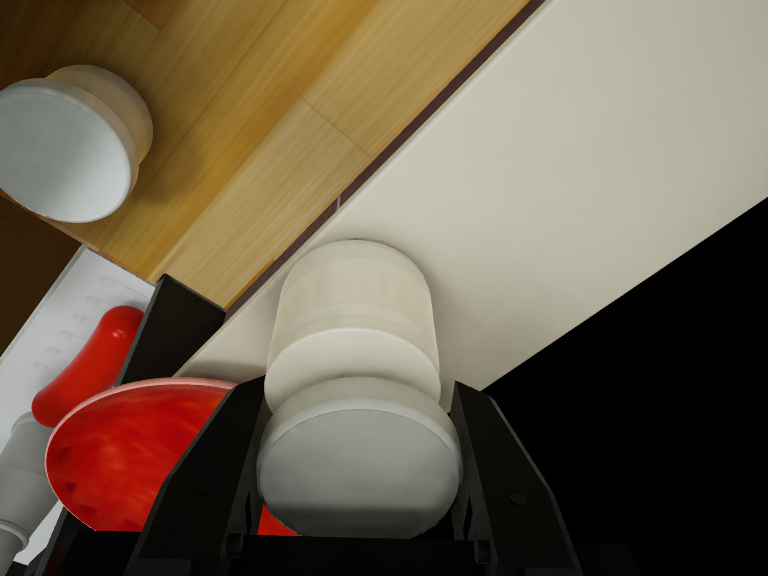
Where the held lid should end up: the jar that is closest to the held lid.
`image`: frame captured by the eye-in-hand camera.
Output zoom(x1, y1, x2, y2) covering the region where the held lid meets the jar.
zoom(250, 280, 540, 570)
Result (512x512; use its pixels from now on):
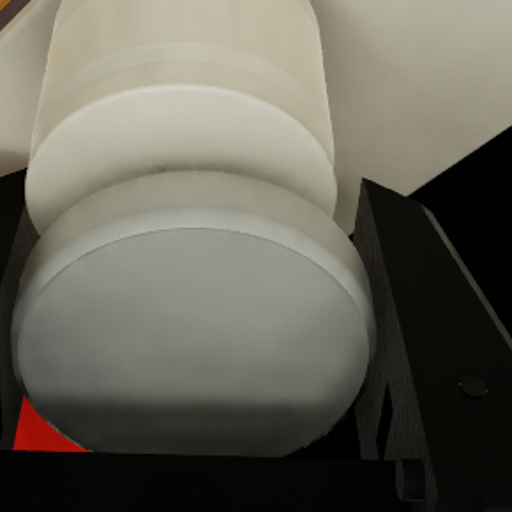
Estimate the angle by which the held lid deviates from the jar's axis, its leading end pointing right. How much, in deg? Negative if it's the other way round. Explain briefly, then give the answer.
Leading end at (195,306)
10 mm back along its center line: (194,369)
If it were straight, that would be at (194,376)
The difference has a component of 0.4 px left
At about 8.32 px/mm, that's 0.4 / 8.32 = 0.0 mm
Its tail end leans asin(0.0 / 10) = 0° that way
Final answer: 0
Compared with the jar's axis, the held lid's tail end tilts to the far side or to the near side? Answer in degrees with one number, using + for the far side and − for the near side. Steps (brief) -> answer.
Leading end at (195,306)
10 mm back along its center line: (194,369)
If it were straight, that would be at (194,376)
The difference has a component of 6.4 px to the near side
At about 4.82 px/mm, that's 6.4 / 4.82 = 1.3 mm
Its tail end leans asin(1.3 / 10) = 7° that way, so its leading end points to the far side
Final answer: -7
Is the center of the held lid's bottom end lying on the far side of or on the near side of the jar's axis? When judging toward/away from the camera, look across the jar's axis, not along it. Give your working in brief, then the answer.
Leading end at (195,306), jar at (181,204)
Gap along the axis ≈ 6.0 mm
Pushed straight on, it lands at (196,269)
Its miss has a component of 64.8 px to the far side
Scale that way ≈ 5.11 px/mm
Offset = 64.8 / 5.11 = 12.7 mm
Final answer: Far side
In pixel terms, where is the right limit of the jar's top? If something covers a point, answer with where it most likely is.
(338,206)
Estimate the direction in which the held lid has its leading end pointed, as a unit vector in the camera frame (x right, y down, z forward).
[-0.02, -0.49, 0.87]
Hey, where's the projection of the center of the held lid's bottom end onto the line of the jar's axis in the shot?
(180,241)
